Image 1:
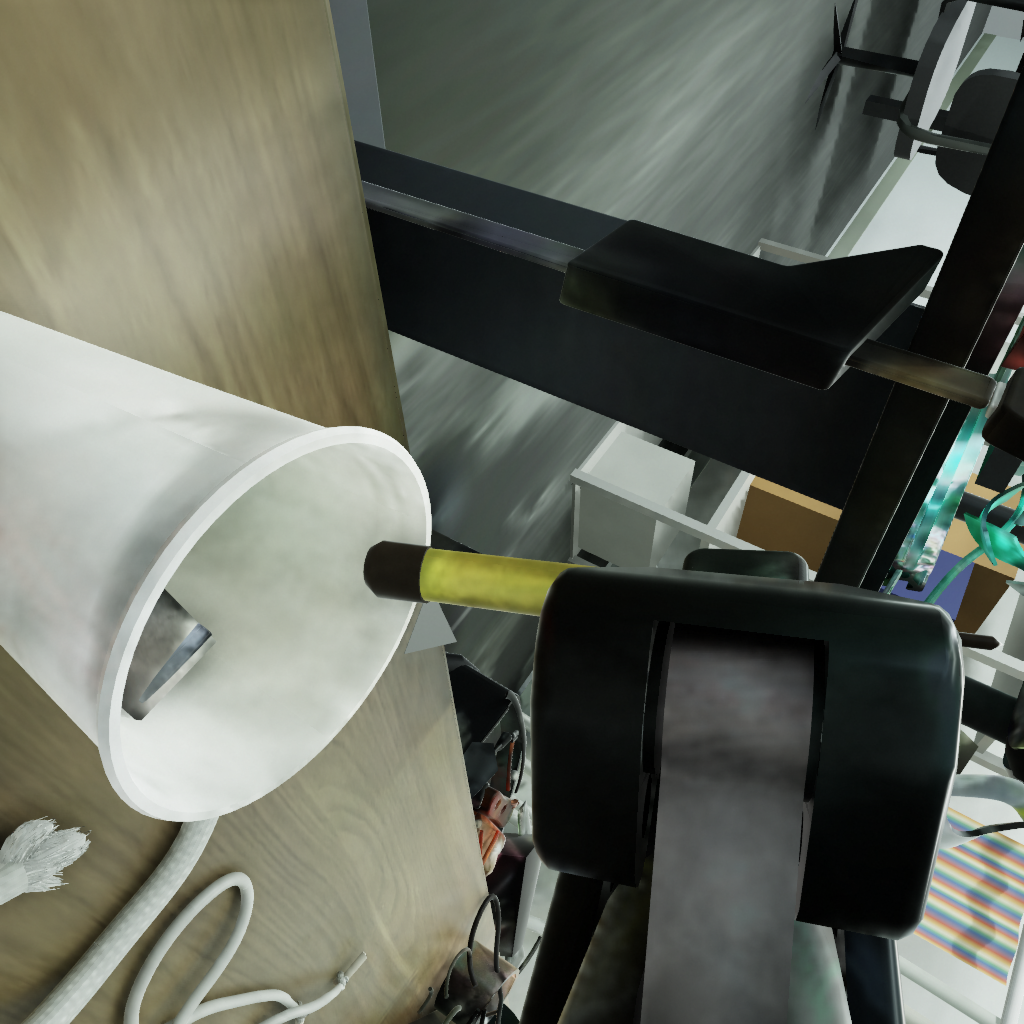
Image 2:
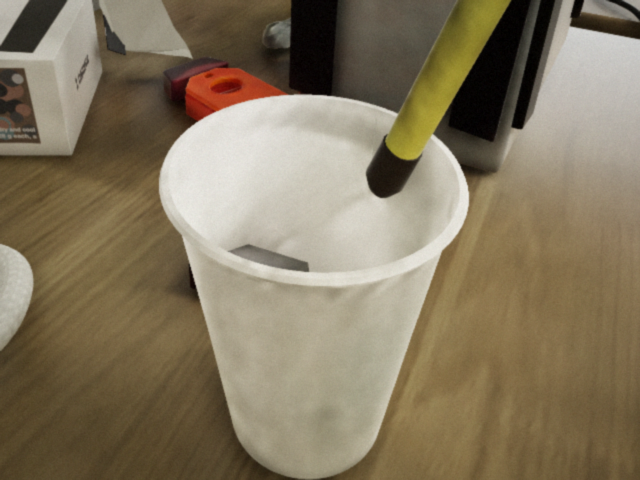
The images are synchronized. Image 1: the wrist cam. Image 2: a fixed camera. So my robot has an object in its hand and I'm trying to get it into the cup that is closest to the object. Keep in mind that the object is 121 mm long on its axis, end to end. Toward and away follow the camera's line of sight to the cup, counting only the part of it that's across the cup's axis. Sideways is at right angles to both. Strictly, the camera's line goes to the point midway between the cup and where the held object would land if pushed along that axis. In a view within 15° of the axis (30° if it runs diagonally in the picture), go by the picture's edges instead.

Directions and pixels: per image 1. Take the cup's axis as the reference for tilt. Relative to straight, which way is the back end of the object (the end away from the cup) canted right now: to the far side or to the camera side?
Far side
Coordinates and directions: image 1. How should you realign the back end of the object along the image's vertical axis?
Tilt it down
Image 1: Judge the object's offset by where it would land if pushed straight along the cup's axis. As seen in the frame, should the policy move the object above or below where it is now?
Below
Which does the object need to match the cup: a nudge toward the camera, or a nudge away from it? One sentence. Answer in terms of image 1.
It needs a nudge toward the camera.
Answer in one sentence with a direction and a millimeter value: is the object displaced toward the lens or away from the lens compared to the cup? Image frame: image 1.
It is displaced 9.1 mm away from the lens.
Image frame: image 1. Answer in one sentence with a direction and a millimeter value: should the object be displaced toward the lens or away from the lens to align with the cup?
It should be displaced 9.1 mm toward the lens.
